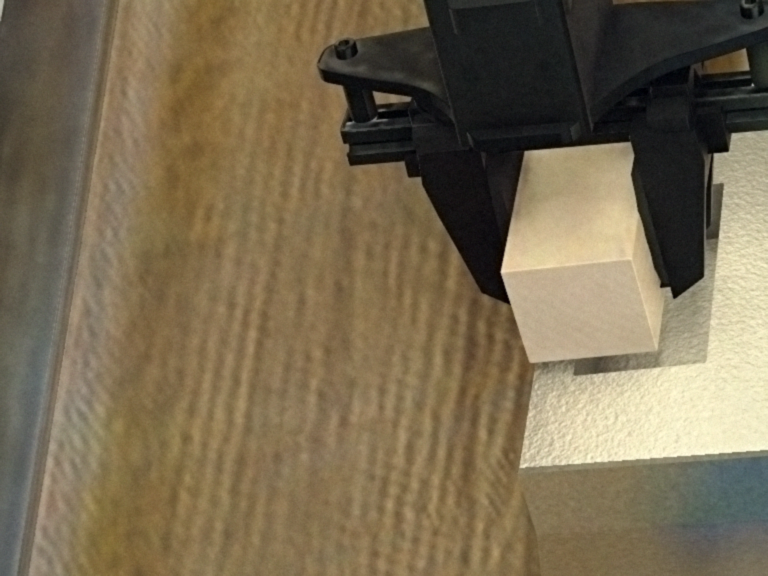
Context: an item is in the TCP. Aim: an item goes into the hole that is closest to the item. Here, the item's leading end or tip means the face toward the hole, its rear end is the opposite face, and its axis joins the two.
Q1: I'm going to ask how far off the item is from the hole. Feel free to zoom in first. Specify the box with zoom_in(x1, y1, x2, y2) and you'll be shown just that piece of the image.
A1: zoom_in(338, 0, 768, 430)
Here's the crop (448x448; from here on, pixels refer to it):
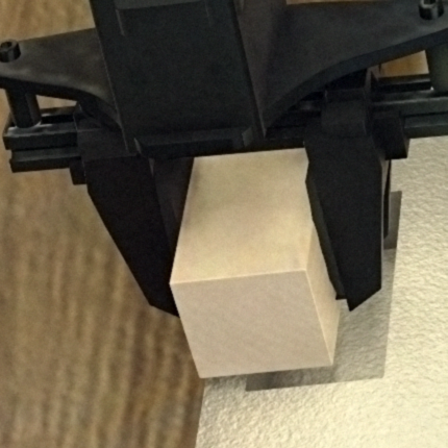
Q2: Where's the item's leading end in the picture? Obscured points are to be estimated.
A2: [280, 279]
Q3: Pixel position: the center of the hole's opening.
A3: [325, 288]
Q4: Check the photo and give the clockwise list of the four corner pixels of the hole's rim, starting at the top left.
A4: [272, 203], [402, 190], [383, 380], [244, 391]
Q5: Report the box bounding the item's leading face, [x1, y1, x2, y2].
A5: [199, 184, 357, 379]
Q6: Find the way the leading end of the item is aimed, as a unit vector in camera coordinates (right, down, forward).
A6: [0.25, 0.74, 0.63]
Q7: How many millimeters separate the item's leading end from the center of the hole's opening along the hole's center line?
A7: 5.8 mm
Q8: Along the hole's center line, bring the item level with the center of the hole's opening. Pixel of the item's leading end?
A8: [285, 298]
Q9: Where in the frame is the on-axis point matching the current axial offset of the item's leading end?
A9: [320, 269]
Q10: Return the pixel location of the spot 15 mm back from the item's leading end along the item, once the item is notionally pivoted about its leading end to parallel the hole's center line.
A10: [266, 229]
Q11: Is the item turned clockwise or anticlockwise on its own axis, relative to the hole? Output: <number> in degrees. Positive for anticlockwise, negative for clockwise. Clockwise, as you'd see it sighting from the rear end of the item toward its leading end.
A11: -1
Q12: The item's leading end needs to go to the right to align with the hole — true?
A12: Yes
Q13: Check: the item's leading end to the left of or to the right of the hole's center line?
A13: Left
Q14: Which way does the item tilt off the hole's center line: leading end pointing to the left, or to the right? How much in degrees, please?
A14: 0°
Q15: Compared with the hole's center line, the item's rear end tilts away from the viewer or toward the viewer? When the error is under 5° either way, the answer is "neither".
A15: neither
